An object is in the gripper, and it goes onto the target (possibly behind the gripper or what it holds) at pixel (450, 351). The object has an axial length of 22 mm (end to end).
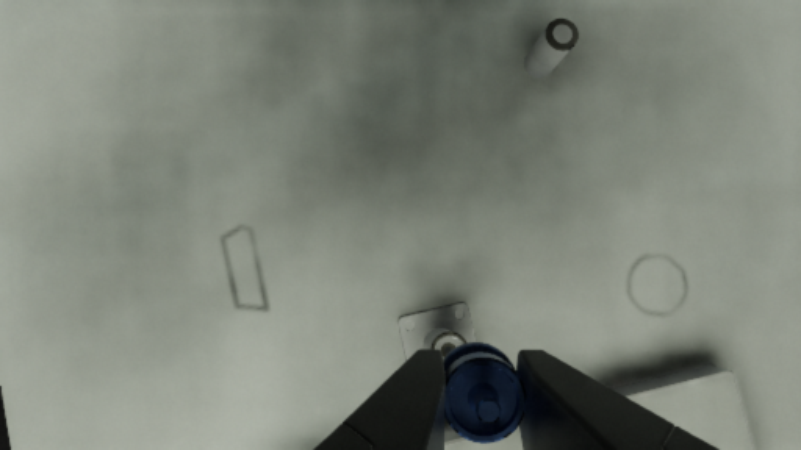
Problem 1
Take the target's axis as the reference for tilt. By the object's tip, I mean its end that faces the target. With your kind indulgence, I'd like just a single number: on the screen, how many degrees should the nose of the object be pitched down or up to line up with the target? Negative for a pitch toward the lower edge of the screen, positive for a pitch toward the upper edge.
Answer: -3°
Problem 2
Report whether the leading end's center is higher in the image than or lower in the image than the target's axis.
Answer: lower
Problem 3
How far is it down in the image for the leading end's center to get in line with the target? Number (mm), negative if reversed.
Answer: -3
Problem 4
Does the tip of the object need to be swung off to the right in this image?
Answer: No.
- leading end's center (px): (476, 382)
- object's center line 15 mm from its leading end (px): (484, 400)
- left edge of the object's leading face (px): (435, 381)
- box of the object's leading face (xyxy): [435, 341, 516, 422]
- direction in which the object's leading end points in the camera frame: [0.04, 0.06, 1.00]
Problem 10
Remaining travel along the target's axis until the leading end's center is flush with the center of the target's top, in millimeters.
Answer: Unclear from nearly end-on: roughly 16 to 31 mm. A look from the side would help.
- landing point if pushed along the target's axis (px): (456, 367)
